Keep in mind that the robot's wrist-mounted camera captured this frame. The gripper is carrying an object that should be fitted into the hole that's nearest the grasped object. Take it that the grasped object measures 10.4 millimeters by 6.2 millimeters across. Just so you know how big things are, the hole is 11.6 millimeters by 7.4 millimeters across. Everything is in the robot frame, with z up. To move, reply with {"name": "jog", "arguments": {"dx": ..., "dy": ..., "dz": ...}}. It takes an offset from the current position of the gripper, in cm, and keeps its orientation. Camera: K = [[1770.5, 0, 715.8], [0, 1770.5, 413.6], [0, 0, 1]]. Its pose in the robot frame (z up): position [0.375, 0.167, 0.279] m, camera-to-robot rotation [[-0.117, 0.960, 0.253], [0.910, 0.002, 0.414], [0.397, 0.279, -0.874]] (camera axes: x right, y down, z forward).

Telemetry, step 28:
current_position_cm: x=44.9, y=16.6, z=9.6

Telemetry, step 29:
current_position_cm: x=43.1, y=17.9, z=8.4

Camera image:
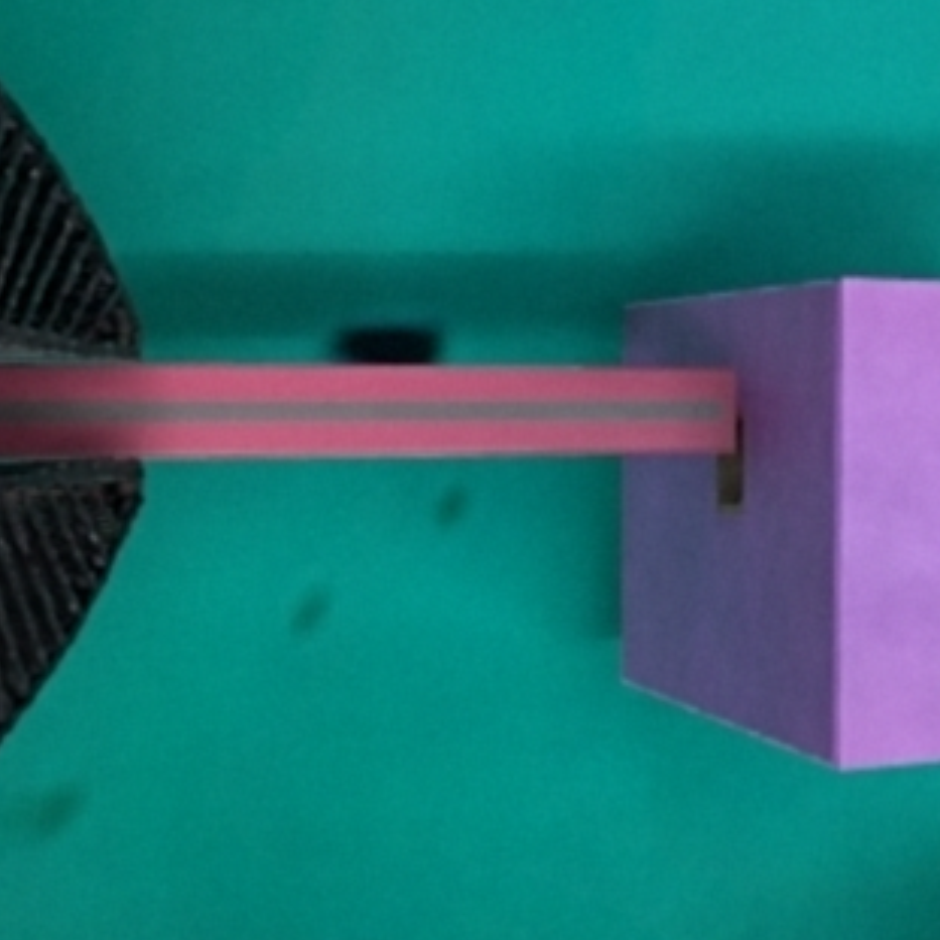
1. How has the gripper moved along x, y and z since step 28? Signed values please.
x=-1.8, y=1.3, z=-1.2
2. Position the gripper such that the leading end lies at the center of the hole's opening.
{"name": "jog", "arguments": {"dx": 0.7, "dy": 0.1, "dz": 0.0}}
